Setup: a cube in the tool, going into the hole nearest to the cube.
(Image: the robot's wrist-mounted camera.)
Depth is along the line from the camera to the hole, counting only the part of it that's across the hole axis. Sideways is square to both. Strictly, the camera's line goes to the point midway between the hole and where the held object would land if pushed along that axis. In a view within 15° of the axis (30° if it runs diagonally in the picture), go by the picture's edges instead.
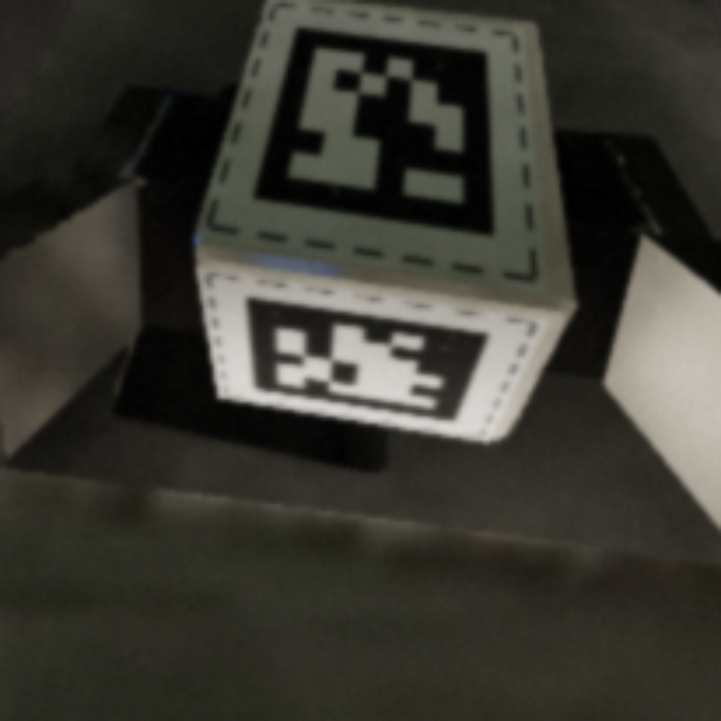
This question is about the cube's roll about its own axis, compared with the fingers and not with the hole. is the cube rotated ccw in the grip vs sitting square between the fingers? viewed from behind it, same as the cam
no
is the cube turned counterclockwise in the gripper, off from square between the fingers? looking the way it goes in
no
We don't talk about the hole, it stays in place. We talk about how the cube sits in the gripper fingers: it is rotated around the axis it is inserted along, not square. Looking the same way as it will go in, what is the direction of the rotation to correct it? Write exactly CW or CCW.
CCW
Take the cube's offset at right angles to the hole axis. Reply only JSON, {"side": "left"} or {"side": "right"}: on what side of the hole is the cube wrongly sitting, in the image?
{"side": "right"}
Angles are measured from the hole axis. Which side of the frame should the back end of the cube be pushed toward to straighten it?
Right
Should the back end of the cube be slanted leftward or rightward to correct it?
It should be slanted rightward.
